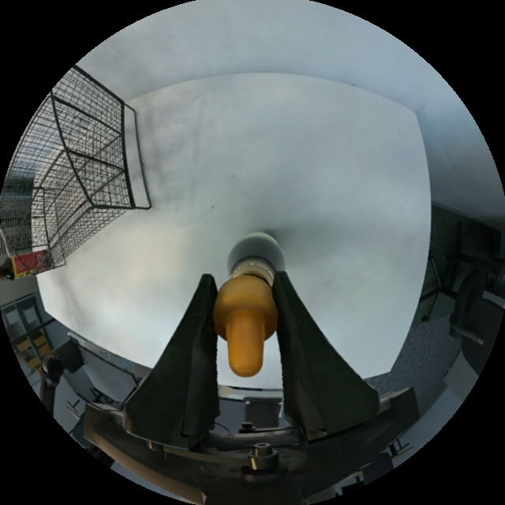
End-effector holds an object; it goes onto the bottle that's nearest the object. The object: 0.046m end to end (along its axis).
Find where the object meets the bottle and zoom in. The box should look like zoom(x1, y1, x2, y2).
zoom(160, 260, 330, 430)
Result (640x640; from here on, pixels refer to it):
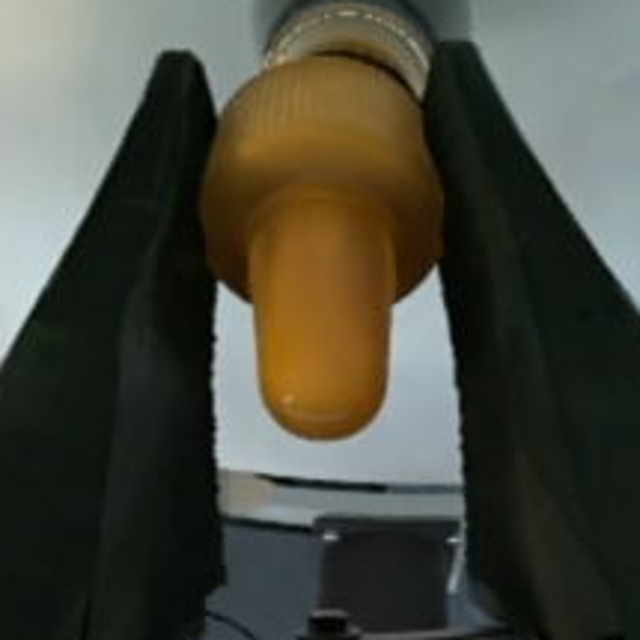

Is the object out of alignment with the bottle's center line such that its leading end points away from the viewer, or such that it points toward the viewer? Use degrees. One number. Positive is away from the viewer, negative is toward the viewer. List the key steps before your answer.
If it were straight, the object would be seen about 26° from end-on
It's seen about 32° from end-on
Its back end leans 32 - 26 = 6° away from the viewer, so its leading end points toward the viewer
Answer: -6

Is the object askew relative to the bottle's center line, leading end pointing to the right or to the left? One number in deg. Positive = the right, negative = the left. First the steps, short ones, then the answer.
Leading end at [321, 154]
30 mm back along its center line: [322, 302]
If it were straight, that would be at [291, 276]
The difference has a component of 36.2 px to the right
At about 9.84 px/mm, that's 36.2 / 9.84 = 3.7 mm
Its back end leans asin(3.7 / 30) = 7° that way, so its leading end points to the left
Answer: -7

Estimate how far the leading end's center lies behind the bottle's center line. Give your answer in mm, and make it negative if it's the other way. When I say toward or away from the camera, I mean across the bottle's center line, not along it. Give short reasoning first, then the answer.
Leading end at [321, 154], bottle at [340, 132]
Gap along the axis ≈ 5.0 mm
Pushed straight on, it lands at [325, 140]
Its miss has a component of 11.7 px away from the viewer
Scale that way ≈ 6.16 px/mm
Offset = 11.7 / 6.16 = 1.9 mm
Answer: 1.9
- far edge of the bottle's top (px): [323, 205]
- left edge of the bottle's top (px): [256, 113]
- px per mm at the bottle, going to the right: 6.8
